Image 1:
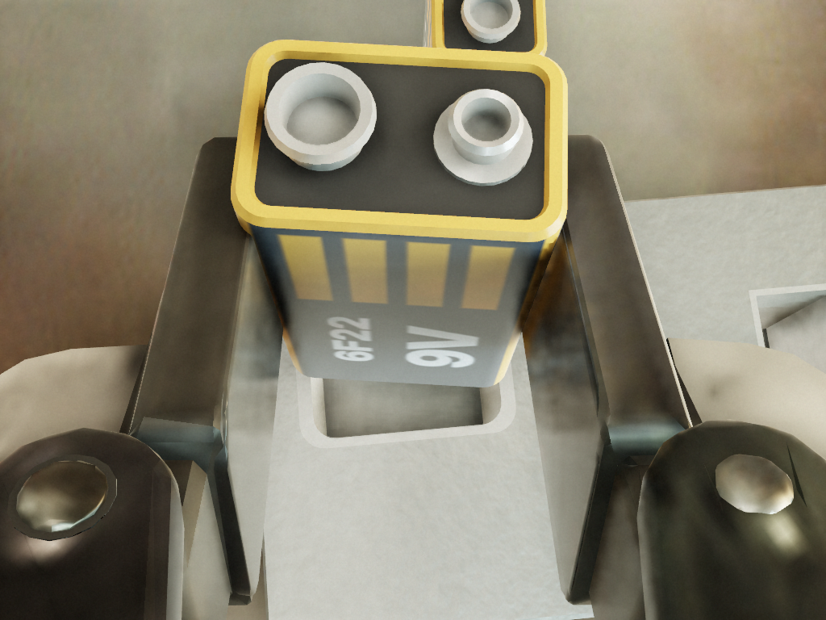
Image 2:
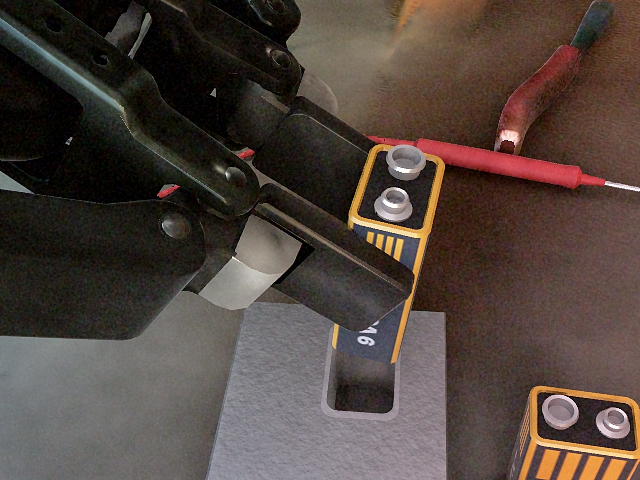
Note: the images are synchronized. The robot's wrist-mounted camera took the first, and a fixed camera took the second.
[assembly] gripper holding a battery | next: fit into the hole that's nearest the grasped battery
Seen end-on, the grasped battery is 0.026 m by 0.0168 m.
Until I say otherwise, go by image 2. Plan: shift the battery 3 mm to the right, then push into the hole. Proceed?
No. That move goes the wrong way. Tilt the battery's top 6° to the left, pivoting on its bottom. Roll it 9° anticlockwise, as seen from its top. Shift the battery 3 mm to the left. Then guide it straight in.
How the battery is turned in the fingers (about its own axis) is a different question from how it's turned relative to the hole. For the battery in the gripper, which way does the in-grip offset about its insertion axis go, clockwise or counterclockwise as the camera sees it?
clockwise
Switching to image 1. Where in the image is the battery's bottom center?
(402, 317)
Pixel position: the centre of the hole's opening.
(404, 369)
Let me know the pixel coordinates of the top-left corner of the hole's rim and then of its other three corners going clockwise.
(306, 317), (490, 301), (503, 422), (314, 440)
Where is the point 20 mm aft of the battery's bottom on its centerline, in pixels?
(402, 254)
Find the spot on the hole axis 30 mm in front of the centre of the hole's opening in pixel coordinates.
(406, 326)
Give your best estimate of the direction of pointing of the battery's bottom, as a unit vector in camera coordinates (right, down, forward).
[-0.01, 0.33, 0.94]
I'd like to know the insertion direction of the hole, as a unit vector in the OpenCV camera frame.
[-0.02, 0.22, 0.97]
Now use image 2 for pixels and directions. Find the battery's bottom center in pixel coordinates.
(373, 318)
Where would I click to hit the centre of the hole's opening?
(362, 368)
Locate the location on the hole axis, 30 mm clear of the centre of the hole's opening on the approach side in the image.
(362, 298)
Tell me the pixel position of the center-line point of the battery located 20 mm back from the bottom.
(383, 265)
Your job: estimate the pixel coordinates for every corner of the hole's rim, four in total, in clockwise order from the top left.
(334, 327), (396, 331), (393, 414), (325, 409)
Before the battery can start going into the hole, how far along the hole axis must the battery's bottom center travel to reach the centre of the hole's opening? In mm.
22 mm
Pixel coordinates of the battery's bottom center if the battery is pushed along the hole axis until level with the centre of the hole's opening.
(372, 368)
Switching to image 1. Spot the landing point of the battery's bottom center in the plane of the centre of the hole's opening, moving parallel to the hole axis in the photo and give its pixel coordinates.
(400, 351)
